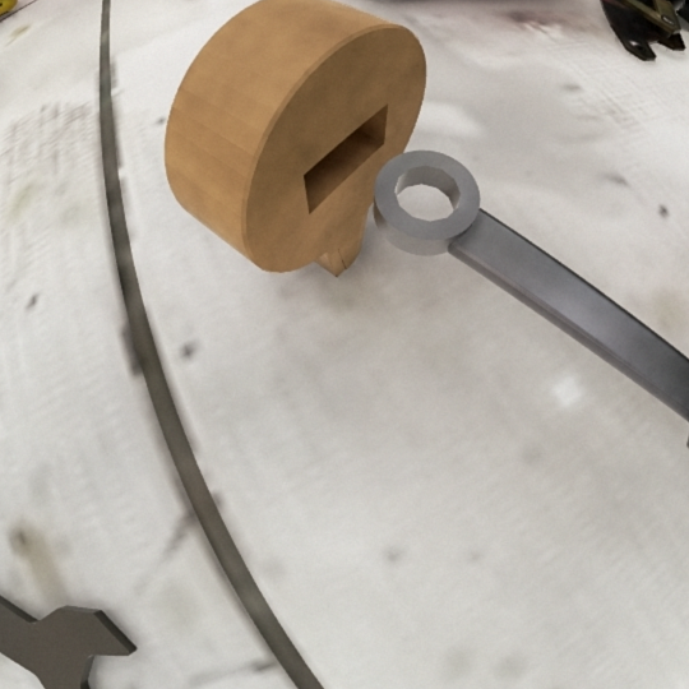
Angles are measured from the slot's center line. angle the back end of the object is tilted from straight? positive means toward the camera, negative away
-3.0°
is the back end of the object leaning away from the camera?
yes
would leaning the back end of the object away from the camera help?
no
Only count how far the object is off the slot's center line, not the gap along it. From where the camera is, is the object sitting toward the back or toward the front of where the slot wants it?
front
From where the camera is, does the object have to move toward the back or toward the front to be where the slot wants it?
back
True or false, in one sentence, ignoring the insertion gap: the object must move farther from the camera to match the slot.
True, it must move farther from the camera.
